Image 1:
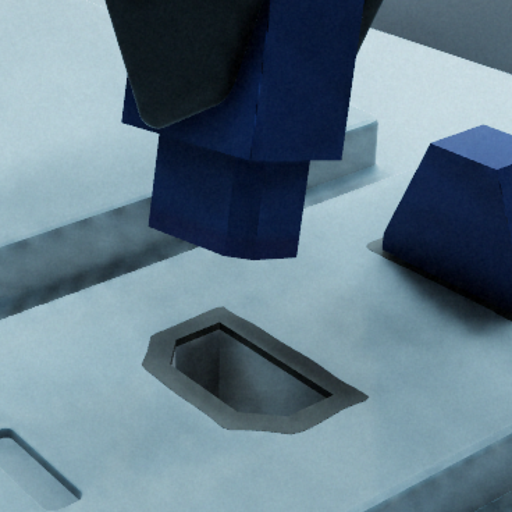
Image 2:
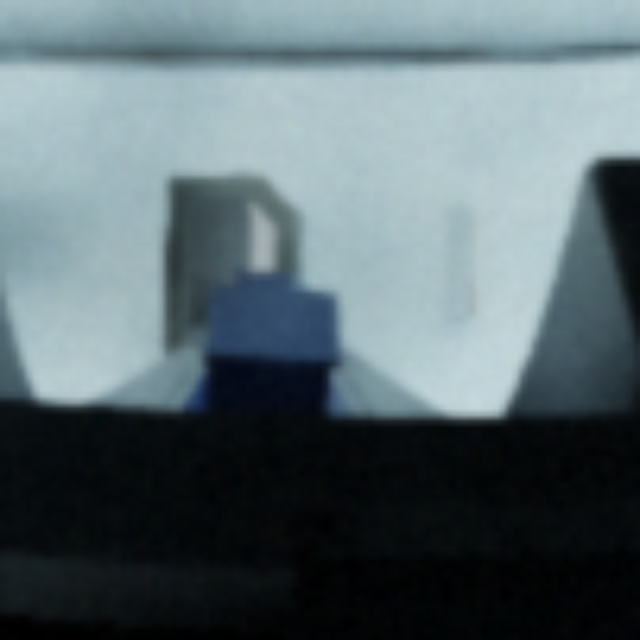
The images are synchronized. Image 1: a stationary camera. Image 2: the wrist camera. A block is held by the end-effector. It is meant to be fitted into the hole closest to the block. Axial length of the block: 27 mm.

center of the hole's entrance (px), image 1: (238, 371)
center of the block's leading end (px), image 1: (214, 239)
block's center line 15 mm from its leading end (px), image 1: (233, 97)
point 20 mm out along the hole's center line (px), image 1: (242, 203)
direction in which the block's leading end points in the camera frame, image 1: [-0.11, 0.98, 0.19]
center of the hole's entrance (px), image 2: (232, 277)
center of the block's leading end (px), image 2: (270, 343)
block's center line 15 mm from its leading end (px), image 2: (267, 404)
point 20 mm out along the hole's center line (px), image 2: (278, 325)
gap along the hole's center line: 15 mm
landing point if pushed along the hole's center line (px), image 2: (237, 307)
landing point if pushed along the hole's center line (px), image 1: (213, 359)

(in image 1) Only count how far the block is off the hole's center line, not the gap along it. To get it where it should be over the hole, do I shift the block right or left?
right

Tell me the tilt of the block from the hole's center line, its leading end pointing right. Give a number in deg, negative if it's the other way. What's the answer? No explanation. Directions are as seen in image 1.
-7

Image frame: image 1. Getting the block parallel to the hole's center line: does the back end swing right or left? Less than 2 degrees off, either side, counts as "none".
left

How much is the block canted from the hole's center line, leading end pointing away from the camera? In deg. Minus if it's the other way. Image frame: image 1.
-15

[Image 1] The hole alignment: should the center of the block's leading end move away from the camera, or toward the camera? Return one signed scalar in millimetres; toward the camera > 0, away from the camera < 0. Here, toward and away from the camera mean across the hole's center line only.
+2

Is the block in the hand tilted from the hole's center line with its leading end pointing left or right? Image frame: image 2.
right

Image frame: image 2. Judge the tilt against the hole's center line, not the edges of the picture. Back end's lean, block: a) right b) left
b
